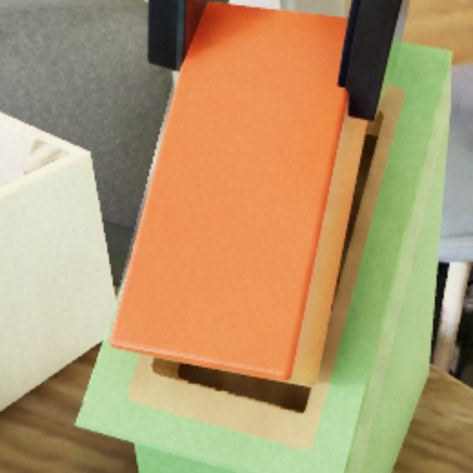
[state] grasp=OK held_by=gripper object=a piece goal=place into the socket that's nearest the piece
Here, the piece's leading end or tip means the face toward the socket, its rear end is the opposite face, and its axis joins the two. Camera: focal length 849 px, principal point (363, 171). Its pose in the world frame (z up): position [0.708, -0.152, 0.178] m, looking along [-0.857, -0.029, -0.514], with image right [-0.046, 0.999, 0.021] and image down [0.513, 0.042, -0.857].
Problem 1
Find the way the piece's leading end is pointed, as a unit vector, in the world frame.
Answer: [-0.67, 0.09, -0.74]
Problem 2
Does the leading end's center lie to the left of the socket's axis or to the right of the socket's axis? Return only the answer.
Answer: right
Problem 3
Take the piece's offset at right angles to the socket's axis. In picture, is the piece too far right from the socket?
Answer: Yes
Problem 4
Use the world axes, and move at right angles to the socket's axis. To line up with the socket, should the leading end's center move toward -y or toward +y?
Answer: -y
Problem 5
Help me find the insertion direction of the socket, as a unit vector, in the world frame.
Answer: [-0.67, 0.07, -0.74]
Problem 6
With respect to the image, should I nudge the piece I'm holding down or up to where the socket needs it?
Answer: down
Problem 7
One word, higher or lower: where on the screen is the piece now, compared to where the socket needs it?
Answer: higher
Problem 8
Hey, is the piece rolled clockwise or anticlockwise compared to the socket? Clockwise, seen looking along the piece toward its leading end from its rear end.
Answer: anticlockwise
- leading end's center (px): (273, 216)
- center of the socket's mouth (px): (271, 237)
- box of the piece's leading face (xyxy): [164, 65, 375, 388]
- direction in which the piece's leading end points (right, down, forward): [0.11, 0.29, 0.95]
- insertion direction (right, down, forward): [0.09, 0.29, 0.95]
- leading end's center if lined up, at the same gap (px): (268, 234)
